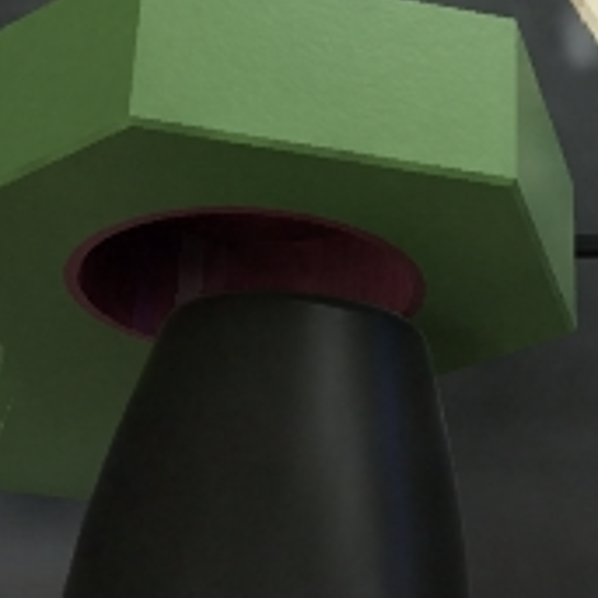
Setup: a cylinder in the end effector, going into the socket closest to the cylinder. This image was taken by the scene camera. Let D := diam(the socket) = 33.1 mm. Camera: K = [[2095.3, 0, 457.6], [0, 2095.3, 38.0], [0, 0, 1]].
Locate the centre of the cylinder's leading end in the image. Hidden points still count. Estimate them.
(297, 319)

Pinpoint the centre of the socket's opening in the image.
(245, 287)

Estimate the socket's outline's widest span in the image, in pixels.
333

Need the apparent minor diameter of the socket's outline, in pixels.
138

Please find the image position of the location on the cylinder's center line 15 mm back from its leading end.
(281, 476)

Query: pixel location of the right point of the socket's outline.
(415, 296)

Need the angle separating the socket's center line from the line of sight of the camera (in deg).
66

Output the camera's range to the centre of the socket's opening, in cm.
20.6 cm

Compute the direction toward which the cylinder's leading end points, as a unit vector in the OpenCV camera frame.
[0.07, -0.93, 0.37]

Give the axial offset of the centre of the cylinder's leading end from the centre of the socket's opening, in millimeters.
4.0

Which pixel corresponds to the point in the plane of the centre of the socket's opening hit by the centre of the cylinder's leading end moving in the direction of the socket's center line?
(299, 281)

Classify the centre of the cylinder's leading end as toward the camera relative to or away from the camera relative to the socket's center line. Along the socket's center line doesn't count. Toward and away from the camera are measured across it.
Toward

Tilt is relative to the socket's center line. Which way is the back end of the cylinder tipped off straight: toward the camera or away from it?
The back end is tipped away from the camera.
